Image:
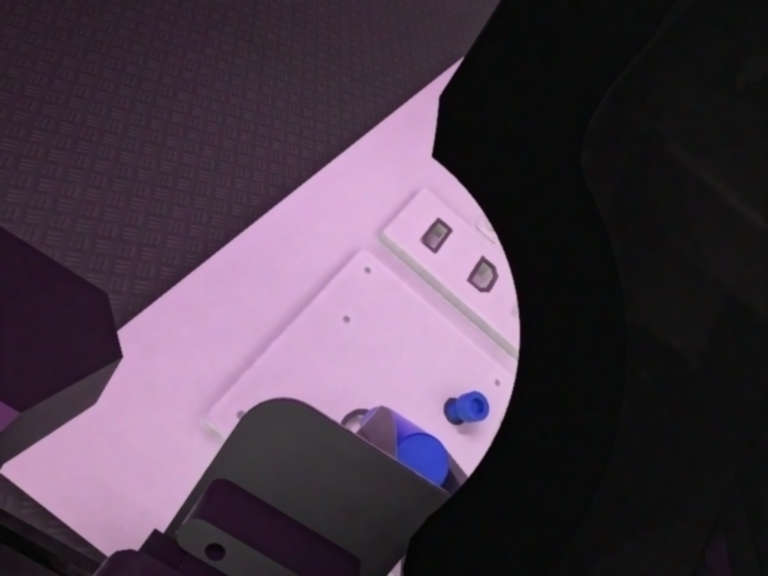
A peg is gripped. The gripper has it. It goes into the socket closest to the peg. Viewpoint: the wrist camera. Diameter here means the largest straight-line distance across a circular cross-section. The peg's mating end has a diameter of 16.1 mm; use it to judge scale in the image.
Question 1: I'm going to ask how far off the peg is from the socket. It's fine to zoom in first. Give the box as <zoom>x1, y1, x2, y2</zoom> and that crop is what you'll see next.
<zoom>310, 330, 490, 510</zoom>
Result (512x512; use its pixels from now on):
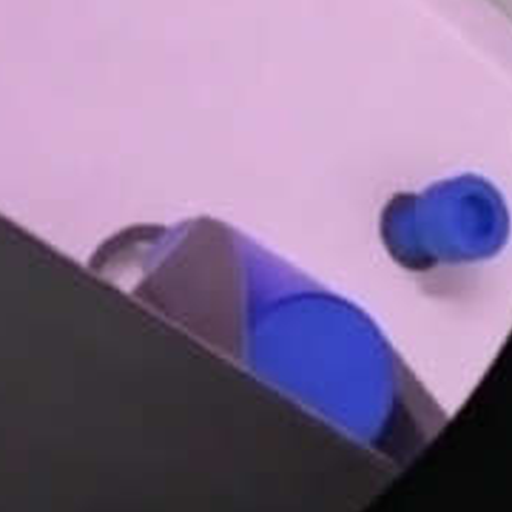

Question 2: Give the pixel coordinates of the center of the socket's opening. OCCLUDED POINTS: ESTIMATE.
(147, 301)

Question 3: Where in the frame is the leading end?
(200, 278)

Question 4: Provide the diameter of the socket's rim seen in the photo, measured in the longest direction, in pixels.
121

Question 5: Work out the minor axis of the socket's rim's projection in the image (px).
106

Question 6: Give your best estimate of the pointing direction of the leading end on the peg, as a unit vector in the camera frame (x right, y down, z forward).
[-0.21, 0.15, 0.97]

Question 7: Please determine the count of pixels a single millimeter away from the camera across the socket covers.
6.3

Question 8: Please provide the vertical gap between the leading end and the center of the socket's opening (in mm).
23.4

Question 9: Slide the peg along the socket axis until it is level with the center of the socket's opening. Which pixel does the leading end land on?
(140, 293)

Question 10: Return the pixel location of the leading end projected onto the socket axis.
(209, 287)

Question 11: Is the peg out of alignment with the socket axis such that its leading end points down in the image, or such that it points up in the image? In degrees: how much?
13° up

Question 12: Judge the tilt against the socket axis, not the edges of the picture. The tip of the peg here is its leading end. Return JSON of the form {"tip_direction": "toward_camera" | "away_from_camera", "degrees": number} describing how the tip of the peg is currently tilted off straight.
{"tip_direction": "away_from_camera", "degrees": 14}

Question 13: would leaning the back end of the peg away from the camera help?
yes

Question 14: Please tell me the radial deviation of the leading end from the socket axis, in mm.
1.6
